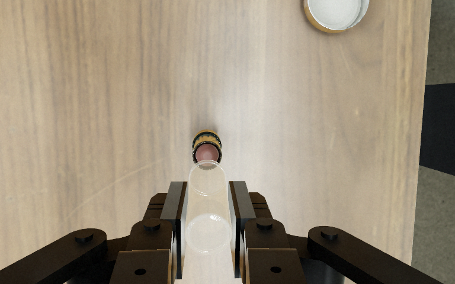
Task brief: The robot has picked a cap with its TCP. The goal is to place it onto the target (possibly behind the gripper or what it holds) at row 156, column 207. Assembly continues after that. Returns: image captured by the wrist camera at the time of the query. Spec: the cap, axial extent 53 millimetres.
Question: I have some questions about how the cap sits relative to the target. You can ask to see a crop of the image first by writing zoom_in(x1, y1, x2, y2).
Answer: zoom_in(150, 120, 250, 220)
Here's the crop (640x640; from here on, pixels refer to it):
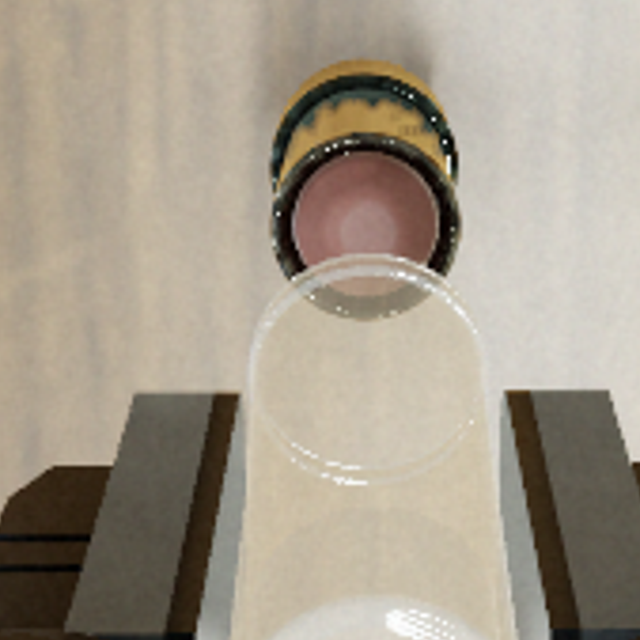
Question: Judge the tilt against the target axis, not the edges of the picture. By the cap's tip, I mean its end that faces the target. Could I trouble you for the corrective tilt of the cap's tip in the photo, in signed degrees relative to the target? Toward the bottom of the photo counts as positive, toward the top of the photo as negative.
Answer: +12°
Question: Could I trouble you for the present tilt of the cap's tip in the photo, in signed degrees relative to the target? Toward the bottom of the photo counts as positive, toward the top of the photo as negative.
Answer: -12°
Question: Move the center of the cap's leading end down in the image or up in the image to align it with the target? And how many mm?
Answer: 10 mm up
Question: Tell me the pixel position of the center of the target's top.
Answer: (366, 232)
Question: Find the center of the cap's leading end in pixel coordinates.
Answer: (368, 362)
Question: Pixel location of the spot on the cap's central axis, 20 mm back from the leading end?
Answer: (370, 479)
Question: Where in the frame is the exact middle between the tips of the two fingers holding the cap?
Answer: (375, 576)
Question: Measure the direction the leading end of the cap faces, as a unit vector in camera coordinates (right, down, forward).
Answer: [-0.06, -0.31, 0.95]
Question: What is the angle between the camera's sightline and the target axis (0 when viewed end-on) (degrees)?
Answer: 8
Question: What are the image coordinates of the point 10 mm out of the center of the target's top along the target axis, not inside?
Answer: (366, 252)
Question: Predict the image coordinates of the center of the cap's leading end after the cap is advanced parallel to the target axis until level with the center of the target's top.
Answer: (368, 354)
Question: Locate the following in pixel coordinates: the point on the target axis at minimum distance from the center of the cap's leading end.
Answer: (366, 238)
